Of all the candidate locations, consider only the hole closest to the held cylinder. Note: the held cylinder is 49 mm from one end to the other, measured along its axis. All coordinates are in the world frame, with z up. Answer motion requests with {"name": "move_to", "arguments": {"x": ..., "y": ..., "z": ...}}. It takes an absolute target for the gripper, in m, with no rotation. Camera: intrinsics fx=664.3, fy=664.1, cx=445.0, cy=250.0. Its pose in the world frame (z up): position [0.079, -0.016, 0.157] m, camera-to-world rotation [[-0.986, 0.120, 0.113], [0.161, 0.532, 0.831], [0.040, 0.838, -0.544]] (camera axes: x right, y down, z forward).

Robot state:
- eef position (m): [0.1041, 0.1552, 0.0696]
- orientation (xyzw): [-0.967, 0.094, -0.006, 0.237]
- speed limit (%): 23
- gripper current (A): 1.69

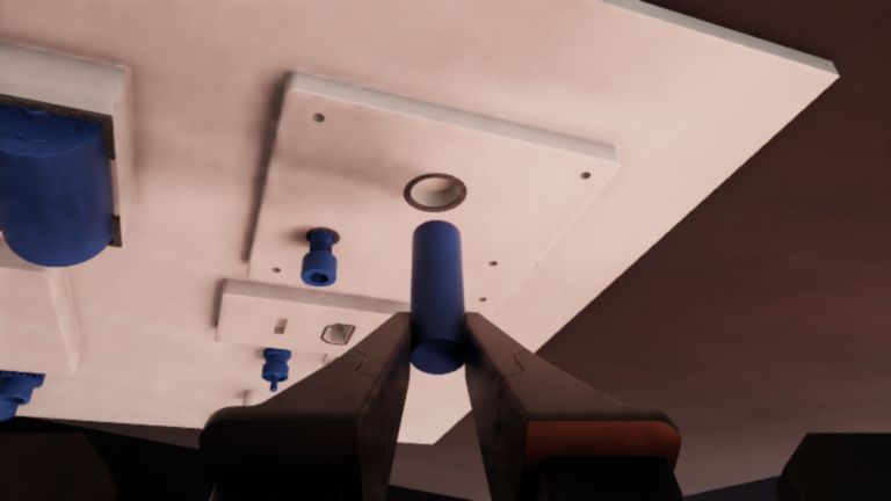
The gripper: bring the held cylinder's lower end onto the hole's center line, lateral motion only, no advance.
{"name": "move_to", "arguments": {"x": 0.1043, "y": 0.1575, "z": 0.0696}}
